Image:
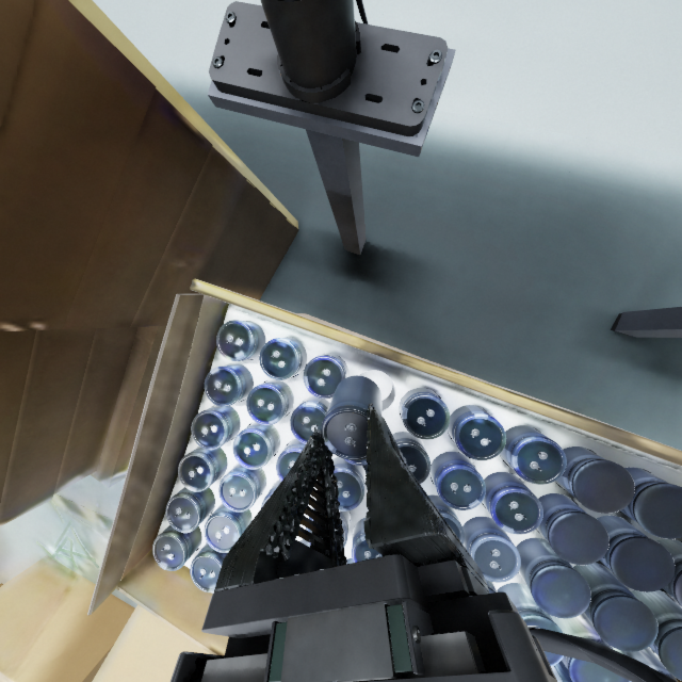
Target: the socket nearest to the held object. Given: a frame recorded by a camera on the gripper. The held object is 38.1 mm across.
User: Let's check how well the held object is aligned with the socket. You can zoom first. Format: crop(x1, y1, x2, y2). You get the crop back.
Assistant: crop(310, 320, 430, 440)
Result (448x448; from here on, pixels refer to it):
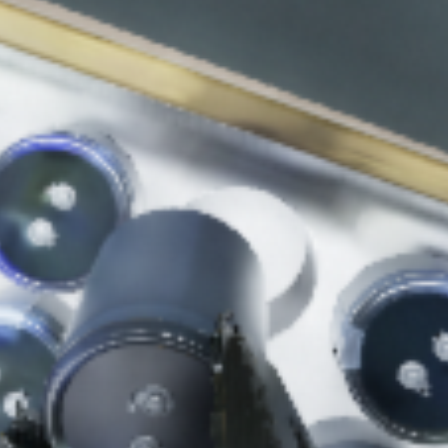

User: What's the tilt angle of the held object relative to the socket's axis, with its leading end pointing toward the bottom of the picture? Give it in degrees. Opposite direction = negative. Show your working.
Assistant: Leading end at (178, 286)
50 mm back along its center line: (149, 431)
If it were straight, that would be at (159, 365)
The difference has a component of 70.2 px toward the bottom of the picture
At about 6.03 px/mm, that's 70.2 / 6.03 = 11.6 mm
Its tail end leans asin(11.6 / 50) = 13° that way, so its leading end points toward the top of the picture
Answer: -13

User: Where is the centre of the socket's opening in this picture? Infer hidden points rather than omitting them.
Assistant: (238, 266)

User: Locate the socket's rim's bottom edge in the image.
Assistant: (237, 345)

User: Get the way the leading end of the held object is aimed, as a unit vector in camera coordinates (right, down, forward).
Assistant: [0.17, -0.25, 0.95]

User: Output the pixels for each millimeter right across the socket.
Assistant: 4.0

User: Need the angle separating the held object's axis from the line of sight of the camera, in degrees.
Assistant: 29

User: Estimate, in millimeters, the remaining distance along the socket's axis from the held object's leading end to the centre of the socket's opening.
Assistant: Unclear from nearly end-on: probably 20 to 44 mm. A look from the side would settle it.

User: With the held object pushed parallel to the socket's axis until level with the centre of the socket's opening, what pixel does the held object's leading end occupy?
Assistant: (185, 257)
